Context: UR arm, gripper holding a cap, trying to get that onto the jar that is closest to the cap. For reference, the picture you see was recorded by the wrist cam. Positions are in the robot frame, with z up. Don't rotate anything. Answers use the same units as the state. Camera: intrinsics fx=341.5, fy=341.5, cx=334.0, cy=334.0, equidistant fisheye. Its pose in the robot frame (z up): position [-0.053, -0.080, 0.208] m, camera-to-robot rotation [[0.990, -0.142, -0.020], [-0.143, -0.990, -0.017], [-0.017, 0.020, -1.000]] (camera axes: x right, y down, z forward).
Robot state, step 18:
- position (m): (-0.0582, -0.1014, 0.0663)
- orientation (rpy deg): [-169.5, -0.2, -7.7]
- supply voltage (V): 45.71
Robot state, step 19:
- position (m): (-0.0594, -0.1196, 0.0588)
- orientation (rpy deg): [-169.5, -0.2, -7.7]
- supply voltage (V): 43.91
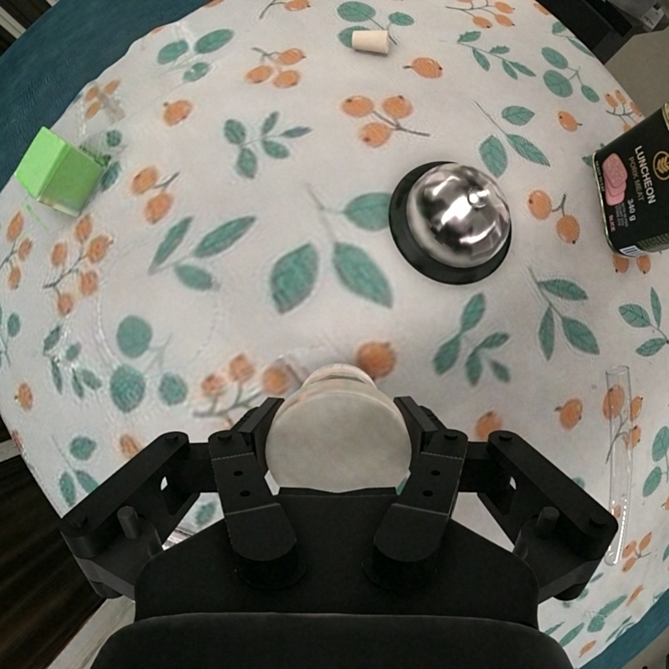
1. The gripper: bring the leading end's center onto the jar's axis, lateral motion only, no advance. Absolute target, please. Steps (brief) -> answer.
Now at (-0.0594, -0.1196, 0.0588)
Move by (-0.0002, -0.0002, 0.0000)
x: -0.0594 - 0.0002 = -0.0596
y: -0.1196 - 0.0002 = -0.1198
z: 0.0588 + 0.0000 = 0.0588
Answer: (-0.0596, -0.1198, 0.0588)
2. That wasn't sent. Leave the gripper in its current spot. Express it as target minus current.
(0.0000, 0.0000, 0.0000)
